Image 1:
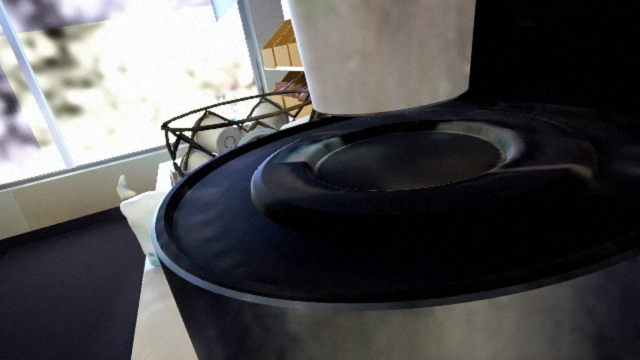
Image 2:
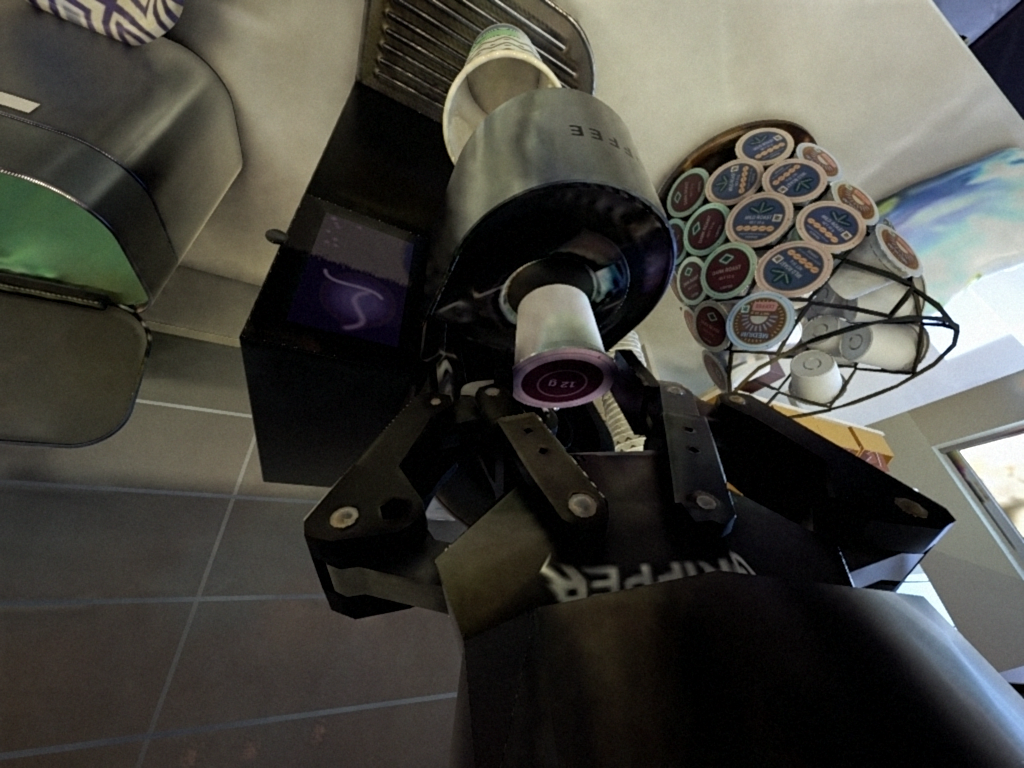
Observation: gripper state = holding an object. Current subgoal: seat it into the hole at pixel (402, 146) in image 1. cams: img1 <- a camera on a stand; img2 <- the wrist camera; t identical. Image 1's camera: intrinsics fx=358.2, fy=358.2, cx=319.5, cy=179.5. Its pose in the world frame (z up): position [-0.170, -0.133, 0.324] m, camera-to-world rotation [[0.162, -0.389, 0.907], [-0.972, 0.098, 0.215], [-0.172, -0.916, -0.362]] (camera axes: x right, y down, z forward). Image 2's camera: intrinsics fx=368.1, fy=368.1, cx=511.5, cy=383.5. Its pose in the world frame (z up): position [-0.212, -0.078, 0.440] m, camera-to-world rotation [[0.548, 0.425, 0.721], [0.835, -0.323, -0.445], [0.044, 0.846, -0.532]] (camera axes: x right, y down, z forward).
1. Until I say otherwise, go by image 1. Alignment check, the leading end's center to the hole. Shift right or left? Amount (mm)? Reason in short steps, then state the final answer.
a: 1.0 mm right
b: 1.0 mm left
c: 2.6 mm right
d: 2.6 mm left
Leading end at (387, 98), hole at (402, 146)
Gap along the axis ≈ 14.4 mm
Pushed straight in, it lands at (393, 153)
Its miss has a component of 9.9 px left
Scale that way ≈ 3.84 px/mm
Offset = 9.9 / 3.84 = 2.6 mm
Answer: c

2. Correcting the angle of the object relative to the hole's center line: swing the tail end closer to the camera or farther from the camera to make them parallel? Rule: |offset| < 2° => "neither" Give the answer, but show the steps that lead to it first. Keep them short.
If it were straight, the object would be seen about 80° from end-on
It's seen about 80° from end-on
Its tail end leans 80 - 80 = 0°
Answer: neither

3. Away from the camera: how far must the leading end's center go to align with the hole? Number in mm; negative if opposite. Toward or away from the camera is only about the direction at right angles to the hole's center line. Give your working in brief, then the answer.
Image 1: leading end at (387, 98), hole at (402, 146)
Image 2: leading end at (553, 310), hole at (550, 298)
Let g be the gap along the axis, d the offset away from image 1's camera, and s the offset to the right in image 1
s ≈ -2.6 mm
In image 1 it looks 12.1 mm out along the axis: 0.95 g + 0.31 d = 12.1
In image 2 it looks 6.2 mm out along the axis: 0.71 g + 0.65 d + 0.27 s = 6.2
Solving: g = 14.4 mm, d = -5.1 mm
Answer: 5.1
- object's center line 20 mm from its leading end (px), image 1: (379, 10)
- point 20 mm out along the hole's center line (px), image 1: (395, 71)
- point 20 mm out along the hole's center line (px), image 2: (554, 325)
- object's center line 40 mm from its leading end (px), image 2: (561, 375)
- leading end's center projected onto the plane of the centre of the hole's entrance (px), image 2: (550, 290)
